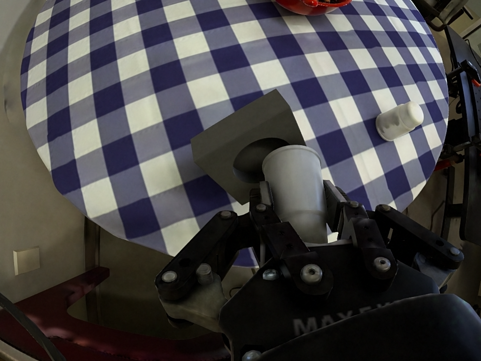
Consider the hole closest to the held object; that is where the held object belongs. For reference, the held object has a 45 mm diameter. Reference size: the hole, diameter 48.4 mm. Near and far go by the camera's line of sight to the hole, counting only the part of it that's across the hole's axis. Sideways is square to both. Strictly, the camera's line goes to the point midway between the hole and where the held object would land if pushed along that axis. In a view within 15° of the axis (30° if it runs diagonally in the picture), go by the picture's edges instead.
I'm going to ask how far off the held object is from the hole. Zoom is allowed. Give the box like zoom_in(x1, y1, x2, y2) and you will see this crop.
zoom_in(200, 110, 370, 280)
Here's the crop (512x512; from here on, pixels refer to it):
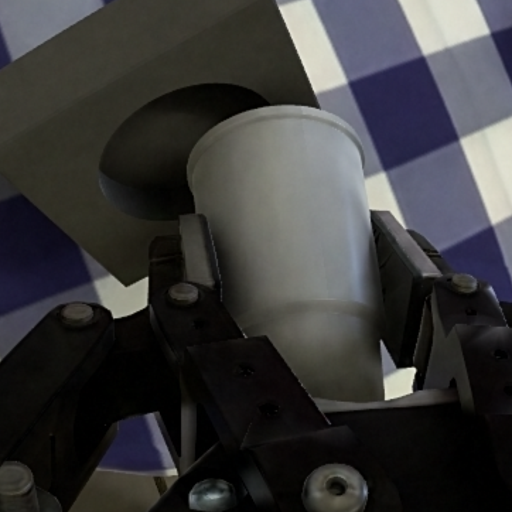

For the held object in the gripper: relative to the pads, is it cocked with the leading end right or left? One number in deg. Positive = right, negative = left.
0

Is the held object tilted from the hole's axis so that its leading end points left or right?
Right

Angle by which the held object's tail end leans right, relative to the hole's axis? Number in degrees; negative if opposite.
-16
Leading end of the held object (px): (275, 165)
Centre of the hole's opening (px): (191, 157)
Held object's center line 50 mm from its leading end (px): (299, 349)
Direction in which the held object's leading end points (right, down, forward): [0.01, -0.82, 0.57]
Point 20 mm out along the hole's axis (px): (217, 216)
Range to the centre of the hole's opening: 18.0 cm
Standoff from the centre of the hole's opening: 8.8 mm
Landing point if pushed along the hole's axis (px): (262, 141)
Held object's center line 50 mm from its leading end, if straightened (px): (360, 331)
